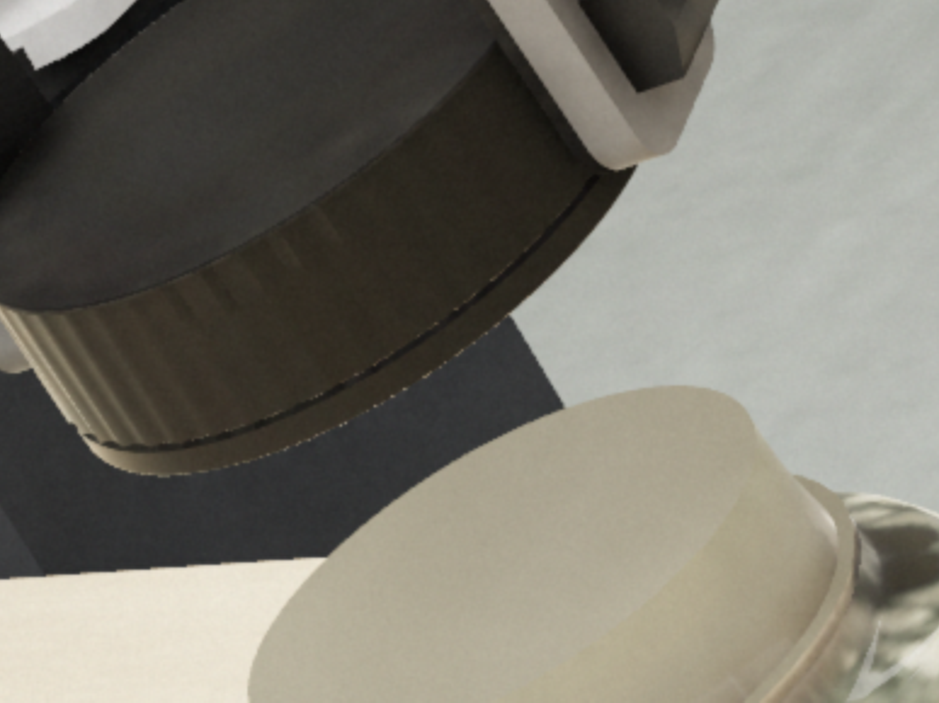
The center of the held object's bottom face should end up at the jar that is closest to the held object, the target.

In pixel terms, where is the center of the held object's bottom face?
(367, 247)
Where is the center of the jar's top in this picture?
(499, 560)
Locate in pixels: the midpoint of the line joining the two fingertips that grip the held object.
(349, 200)
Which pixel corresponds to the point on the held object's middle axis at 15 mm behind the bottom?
(282, 124)
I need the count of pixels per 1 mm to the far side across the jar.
4.2
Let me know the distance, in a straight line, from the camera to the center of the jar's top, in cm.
49.1 cm
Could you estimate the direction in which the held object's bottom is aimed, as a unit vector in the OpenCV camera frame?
[0.51, 0.77, 0.37]
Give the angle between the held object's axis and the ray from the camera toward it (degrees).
67°
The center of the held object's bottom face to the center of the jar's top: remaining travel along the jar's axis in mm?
33.6 mm
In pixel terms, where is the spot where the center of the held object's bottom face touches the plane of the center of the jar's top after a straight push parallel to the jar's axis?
(539, 532)
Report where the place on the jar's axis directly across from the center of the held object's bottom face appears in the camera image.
(326, 275)
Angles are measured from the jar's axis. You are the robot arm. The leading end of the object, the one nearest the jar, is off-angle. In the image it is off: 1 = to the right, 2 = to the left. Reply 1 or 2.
1
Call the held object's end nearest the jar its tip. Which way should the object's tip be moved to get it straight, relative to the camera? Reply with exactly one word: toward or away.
toward
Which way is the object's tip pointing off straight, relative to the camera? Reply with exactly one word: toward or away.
away
